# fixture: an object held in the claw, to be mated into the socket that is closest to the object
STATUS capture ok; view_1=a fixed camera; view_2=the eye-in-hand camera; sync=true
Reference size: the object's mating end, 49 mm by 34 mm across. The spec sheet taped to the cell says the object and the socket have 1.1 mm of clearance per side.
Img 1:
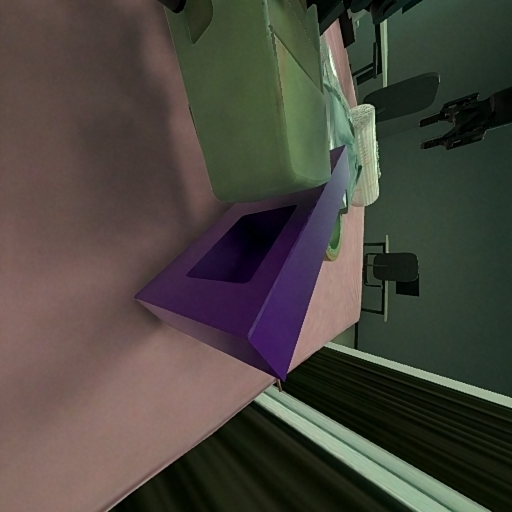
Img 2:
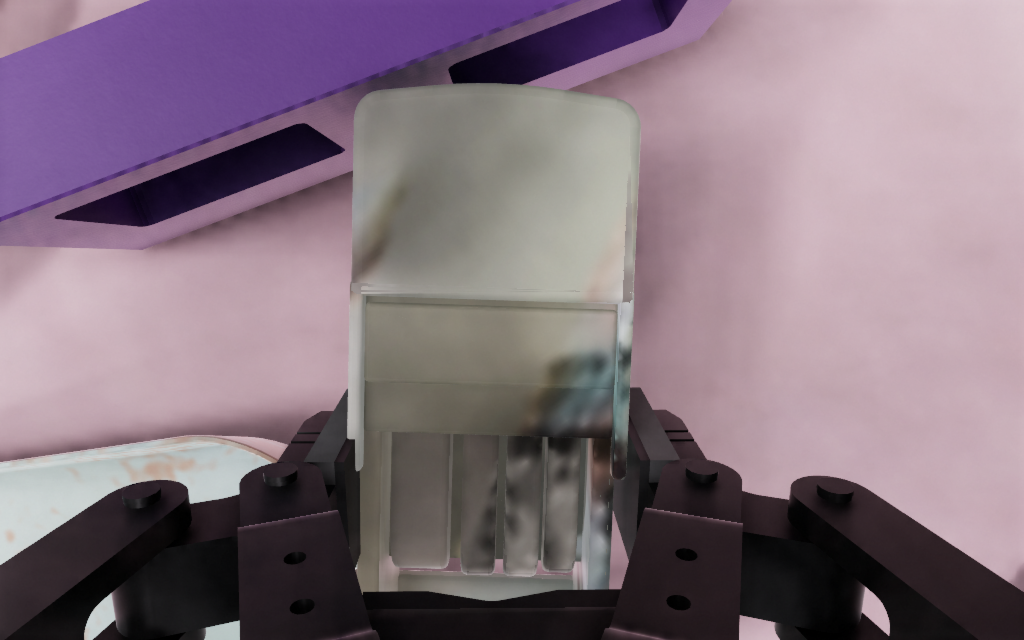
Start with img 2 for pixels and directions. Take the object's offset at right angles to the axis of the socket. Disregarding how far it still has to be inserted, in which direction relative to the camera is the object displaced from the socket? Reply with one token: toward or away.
toward
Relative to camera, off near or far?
Near
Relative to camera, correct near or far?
Far
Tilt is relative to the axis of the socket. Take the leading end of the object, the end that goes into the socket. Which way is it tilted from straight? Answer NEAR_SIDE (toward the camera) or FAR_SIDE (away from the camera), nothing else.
FAR_SIDE
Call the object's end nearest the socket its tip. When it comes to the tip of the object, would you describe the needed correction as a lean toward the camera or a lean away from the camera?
Toward
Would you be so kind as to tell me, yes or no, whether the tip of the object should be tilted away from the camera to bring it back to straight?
No
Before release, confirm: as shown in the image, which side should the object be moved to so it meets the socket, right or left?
Right
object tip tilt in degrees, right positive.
22
